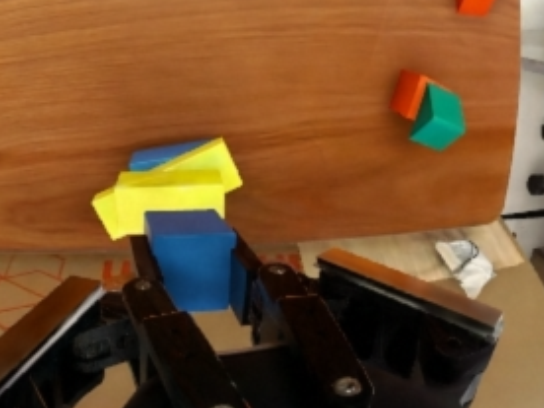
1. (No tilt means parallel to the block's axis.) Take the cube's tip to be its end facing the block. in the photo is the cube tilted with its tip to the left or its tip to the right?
left

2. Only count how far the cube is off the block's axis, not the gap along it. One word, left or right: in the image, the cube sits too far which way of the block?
right

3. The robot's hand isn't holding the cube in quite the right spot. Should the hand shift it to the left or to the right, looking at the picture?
It should shift it to the left.

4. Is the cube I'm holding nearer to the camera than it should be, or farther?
It's nearer than it should be.

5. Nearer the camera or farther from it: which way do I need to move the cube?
Farther from it.

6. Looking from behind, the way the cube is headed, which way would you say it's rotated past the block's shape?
Clockwise.

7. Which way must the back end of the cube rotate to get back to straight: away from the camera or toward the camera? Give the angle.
Away from the camera, 6°

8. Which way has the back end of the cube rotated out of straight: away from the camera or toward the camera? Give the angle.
Toward the camera, 6°

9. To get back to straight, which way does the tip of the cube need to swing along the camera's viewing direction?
Toward the camera
